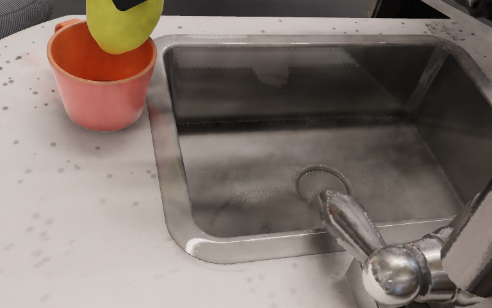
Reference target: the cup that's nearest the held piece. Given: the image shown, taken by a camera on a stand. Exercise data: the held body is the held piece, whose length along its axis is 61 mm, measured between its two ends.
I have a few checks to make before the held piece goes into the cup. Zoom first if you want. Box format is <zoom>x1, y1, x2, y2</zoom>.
<zoom>10, 0, 260, 250</zoom>
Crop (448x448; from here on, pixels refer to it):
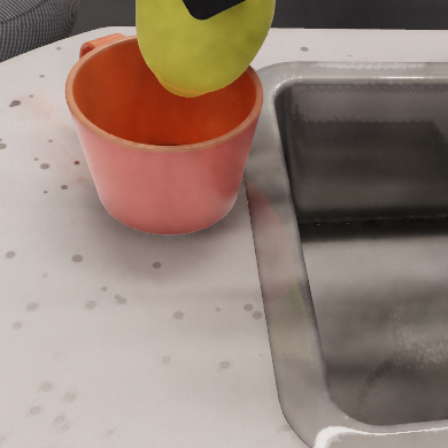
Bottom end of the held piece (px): (181, 86)
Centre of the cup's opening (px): (166, 87)
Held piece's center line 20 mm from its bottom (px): (195, 33)
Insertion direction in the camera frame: [-0.16, 0.68, 0.72]
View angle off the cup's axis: 53 degrees
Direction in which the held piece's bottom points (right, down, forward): [-0.36, 0.65, 0.67]
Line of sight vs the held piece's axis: 53 degrees
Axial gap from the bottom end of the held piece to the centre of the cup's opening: 0.6 mm
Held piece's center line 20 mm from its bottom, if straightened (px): (180, 30)
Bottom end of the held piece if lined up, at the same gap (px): (166, 85)
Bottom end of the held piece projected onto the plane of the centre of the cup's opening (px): (181, 88)
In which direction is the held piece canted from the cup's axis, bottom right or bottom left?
Left
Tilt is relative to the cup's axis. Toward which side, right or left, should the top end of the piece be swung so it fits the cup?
left
